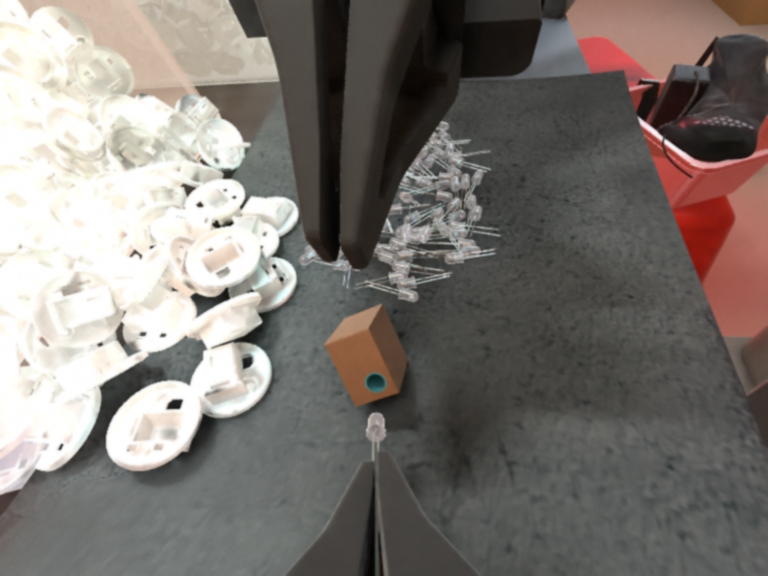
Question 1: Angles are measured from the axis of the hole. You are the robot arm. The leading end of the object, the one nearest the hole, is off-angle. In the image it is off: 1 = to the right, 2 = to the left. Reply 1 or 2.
2

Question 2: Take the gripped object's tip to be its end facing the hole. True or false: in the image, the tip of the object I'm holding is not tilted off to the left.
False

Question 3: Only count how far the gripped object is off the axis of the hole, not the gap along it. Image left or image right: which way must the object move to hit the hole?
Image left

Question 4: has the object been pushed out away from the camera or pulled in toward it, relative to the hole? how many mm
pushed out away from the camera, 2 mm
